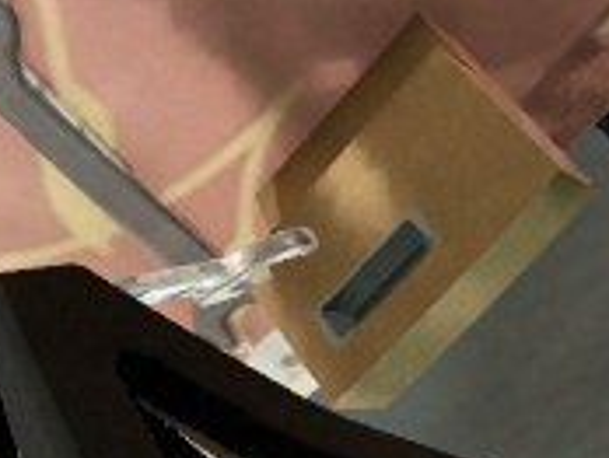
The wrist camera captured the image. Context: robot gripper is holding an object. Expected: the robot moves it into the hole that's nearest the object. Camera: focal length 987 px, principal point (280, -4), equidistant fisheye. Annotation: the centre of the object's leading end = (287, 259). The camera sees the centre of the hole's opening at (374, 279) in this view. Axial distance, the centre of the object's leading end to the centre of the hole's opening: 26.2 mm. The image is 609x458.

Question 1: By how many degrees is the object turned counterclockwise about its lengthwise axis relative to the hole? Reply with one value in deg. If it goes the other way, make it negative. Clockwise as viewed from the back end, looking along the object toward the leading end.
-16
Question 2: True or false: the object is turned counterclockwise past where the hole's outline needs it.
False
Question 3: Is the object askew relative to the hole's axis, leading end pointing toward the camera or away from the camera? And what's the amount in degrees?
6° away
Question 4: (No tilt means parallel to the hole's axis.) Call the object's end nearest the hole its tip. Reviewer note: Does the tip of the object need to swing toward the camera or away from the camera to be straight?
The tip needs to swing 6° toward the camera.
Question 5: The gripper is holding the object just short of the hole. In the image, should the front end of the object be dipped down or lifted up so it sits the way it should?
down
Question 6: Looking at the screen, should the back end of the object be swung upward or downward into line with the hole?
upward
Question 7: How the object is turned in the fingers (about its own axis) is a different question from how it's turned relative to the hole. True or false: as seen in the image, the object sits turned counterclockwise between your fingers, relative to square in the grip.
False
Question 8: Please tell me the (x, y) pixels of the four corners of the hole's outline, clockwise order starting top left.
(408, 216), (433, 245), (340, 340), (318, 311)
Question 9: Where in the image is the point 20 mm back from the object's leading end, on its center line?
(210, 276)
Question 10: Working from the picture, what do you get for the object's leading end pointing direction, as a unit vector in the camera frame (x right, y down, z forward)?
[0.53, 0.10, 0.84]
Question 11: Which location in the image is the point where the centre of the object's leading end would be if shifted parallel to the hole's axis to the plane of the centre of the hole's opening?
(372, 278)
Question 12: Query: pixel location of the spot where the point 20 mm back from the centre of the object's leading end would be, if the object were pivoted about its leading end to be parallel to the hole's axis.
(205, 239)
